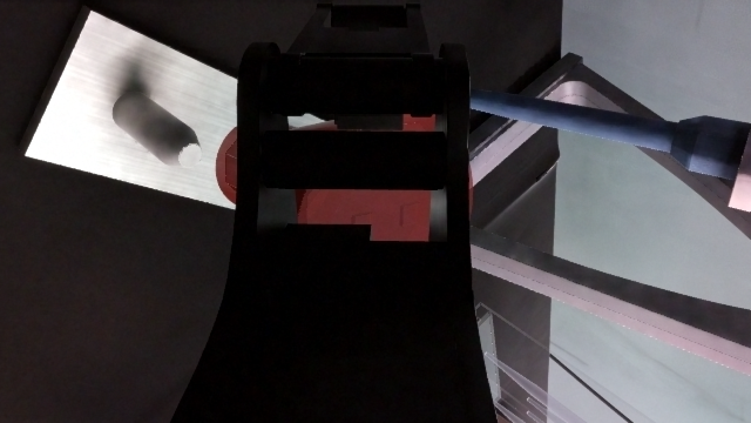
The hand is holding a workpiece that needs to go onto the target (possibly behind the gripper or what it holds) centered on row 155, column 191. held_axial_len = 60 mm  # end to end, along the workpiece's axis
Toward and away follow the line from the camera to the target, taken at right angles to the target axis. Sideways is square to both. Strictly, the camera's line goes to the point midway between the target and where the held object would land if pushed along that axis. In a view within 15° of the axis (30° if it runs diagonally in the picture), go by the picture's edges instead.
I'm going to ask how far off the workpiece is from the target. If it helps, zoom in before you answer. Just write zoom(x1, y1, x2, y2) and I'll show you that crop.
zoom(150, 50, 330, 230)
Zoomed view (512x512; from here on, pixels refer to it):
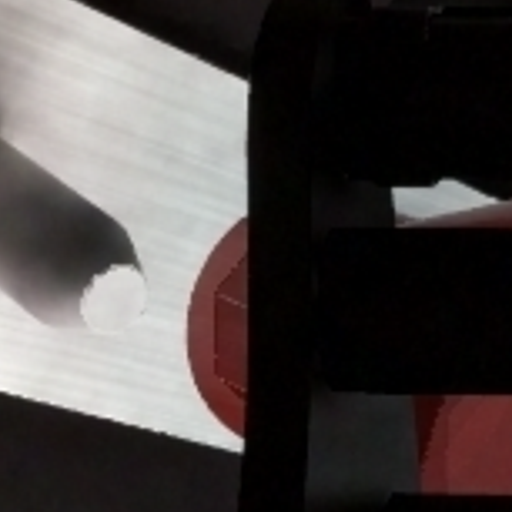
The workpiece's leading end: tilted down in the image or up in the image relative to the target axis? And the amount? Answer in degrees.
Down, 5.9°
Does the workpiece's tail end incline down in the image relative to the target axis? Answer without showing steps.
No
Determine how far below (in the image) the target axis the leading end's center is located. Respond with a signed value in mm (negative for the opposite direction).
-9.8
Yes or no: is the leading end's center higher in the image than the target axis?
Yes
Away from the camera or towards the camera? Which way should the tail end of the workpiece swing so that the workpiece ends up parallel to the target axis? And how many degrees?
Away, 12.8°
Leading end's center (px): x=306, y=321
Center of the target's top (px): x=116, y=300
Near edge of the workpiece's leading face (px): x=208, y=251
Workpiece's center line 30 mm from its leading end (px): x=475, y=395
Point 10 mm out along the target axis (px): x=166, y=338
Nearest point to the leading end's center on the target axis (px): x=247, y=400
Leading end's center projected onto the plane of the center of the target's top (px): x=171, y=227
